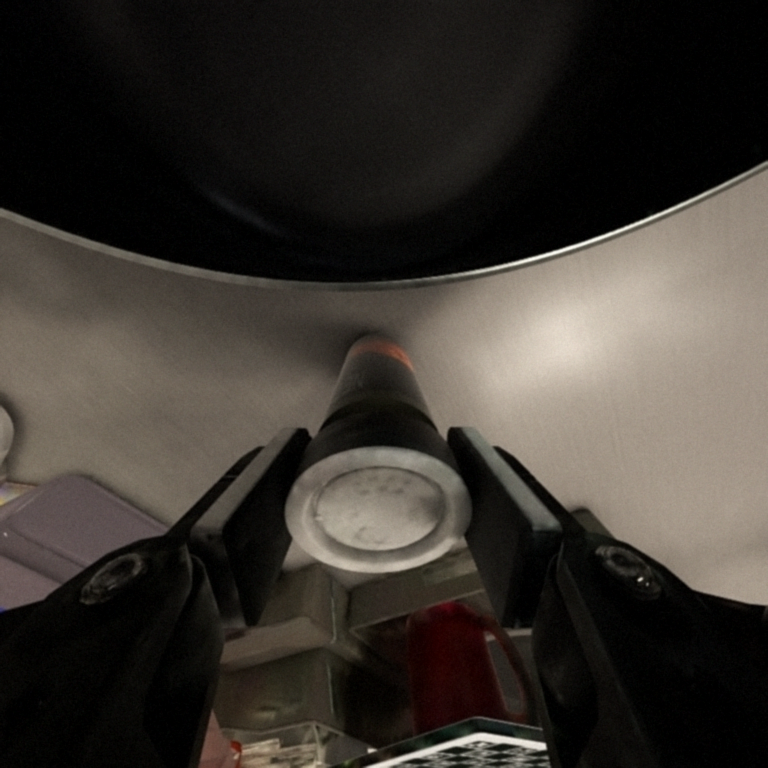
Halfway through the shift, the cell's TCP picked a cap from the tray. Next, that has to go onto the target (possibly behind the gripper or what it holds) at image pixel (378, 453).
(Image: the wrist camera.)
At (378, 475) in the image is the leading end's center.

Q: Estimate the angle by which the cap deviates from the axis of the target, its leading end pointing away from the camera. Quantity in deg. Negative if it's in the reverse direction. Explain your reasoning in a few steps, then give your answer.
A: Leading end at (378, 475)
10 mm back along its center line: (378, 510)
If it were straight, that would be at (378, 509)
The difference has a component of 0.8 px away from the camera
At about 3.03 px/mm, that's 0.8 / 3.03 = 0.3 mm
Its back end leans asin(0.3 / 10) = 2° that way, so its leading end points towards the camera
Final answer: -2
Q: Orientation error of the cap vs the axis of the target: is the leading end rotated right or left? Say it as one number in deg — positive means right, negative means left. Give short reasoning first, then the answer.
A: Leading end at (378, 475)
10 mm back along its center line: (378, 510)
If it were straight, that would be at (378, 509)
The difference has a component of 0.6 px right
At about 4.38 px/mm, that's 0.6 / 4.38 = 0.1 mm
Its back end leans asin(0.1 / 10) = 1° that way, so its leading end points left
Final answer: -1
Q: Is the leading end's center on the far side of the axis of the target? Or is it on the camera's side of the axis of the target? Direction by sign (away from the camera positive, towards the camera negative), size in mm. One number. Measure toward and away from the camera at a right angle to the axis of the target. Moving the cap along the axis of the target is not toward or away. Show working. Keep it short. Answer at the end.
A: Leading end at (378, 475), target at (378, 453)
Gap along the axis ≈ 12.2 mm
Pushed straight on, it lands at (378, 445)
Its miss has a component of 8.1 px towards the camera
Scale that way ≈ 2.51 px/mm
Offset = 8.1 / 2.51 = 3.2 mm
Final answer: -3.2
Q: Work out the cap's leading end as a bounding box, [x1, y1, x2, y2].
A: [301, 411, 454, 524]
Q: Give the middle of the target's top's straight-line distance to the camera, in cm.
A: 7.8 cm
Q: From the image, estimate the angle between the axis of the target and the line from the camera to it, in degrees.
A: 41 degrees
